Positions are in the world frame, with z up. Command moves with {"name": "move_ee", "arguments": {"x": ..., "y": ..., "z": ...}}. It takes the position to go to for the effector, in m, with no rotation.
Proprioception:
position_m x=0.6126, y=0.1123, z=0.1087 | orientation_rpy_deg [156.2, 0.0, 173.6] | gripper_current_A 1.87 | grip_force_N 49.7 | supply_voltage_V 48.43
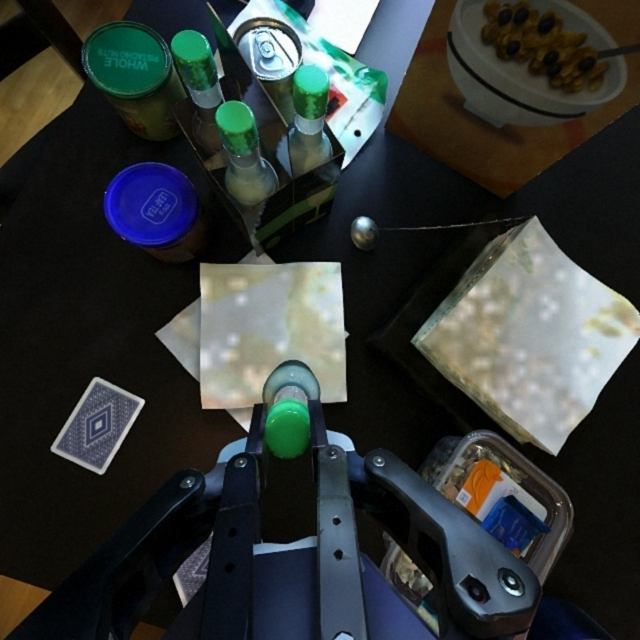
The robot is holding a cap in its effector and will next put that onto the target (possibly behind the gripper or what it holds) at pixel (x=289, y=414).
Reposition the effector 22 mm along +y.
{"name": "move_ee", "arguments": {"x": 0.6126, "y": 0.1343, "z": 0.1087}}
